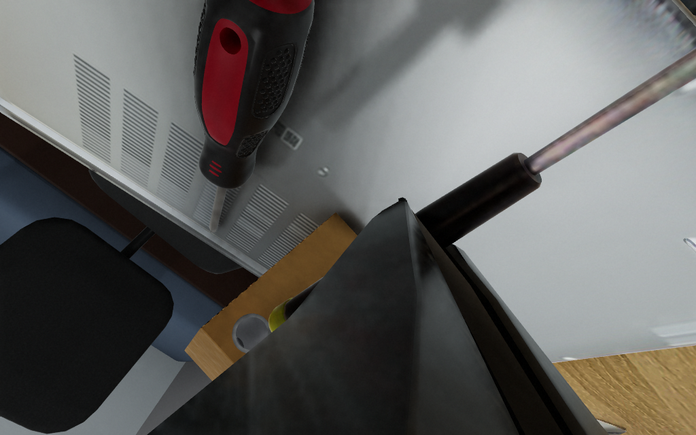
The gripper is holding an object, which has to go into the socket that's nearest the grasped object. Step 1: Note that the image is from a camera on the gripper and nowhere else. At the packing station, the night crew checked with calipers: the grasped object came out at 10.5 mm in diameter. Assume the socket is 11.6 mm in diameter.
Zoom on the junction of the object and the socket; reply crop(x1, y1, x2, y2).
crop(210, 280, 310, 380)
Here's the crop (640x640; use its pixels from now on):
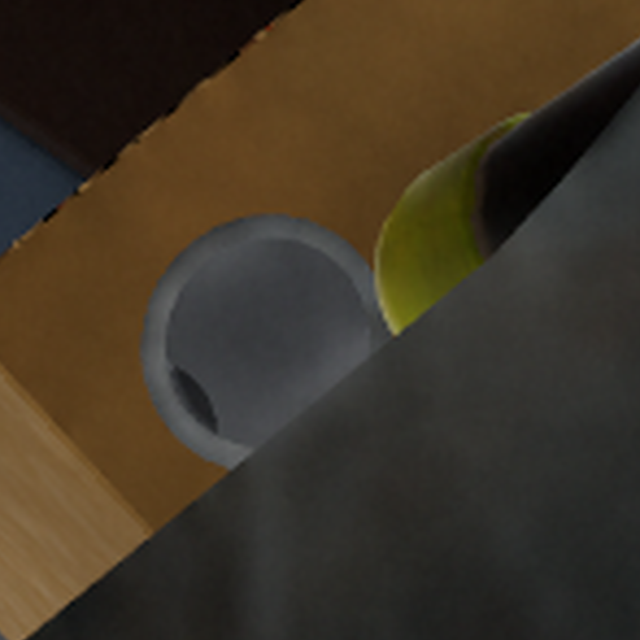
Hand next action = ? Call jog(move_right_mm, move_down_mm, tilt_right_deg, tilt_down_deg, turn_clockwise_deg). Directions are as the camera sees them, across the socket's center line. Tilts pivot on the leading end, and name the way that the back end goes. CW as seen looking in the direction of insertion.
jog(-3.2, -1.4, -7, 5, 0)
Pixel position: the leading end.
[456, 281]
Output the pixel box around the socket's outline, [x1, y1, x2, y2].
[165, 237, 369, 447]
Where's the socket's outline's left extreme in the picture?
[166, 329]
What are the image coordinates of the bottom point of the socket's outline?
[255, 447]
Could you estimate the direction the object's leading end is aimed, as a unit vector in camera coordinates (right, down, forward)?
[-0.58, 0.48, 0.66]
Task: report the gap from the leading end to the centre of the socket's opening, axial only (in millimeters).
23.6
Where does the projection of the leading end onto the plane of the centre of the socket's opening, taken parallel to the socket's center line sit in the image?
[322, 371]
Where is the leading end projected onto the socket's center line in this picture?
[395, 244]
